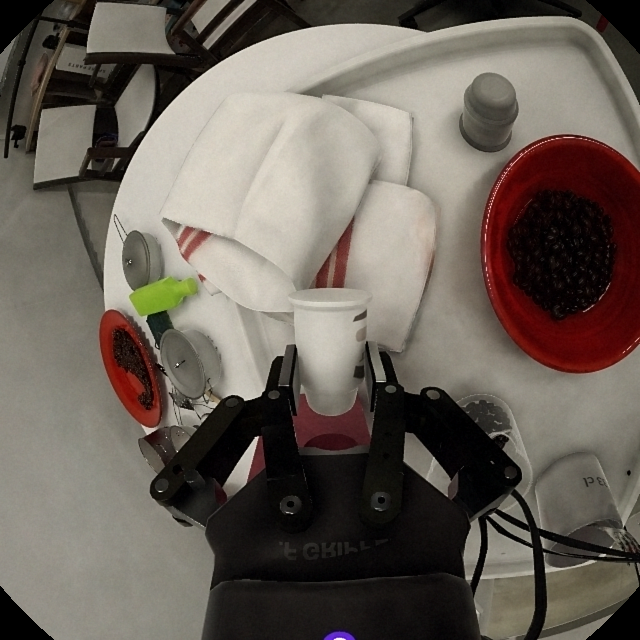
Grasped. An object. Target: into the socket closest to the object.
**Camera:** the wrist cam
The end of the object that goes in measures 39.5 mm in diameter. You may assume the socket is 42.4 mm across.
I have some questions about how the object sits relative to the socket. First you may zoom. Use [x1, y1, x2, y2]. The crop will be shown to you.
[130, 220, 490, 580]
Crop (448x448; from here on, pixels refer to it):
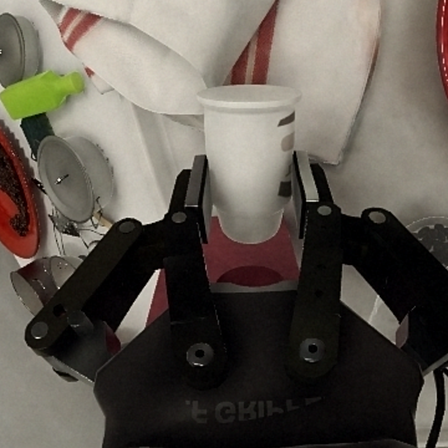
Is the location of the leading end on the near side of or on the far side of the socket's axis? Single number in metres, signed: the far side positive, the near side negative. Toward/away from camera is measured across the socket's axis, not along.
-0.0106
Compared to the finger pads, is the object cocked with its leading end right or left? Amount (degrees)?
2° left
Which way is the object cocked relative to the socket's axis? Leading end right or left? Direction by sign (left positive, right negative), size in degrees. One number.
1
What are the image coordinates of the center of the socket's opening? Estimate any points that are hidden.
(250, 286)
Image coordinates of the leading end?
(250, 233)
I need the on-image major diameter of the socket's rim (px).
72
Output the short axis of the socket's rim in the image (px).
45
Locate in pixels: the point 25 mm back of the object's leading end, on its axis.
(250, 188)
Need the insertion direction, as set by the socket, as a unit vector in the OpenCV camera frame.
[0.04, 0.97, 0.25]
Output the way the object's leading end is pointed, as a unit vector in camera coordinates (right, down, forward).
[0.02, 0.97, 0.25]
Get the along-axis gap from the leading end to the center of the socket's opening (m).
0.0446
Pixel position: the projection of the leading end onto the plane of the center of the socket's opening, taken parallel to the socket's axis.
(252, 298)
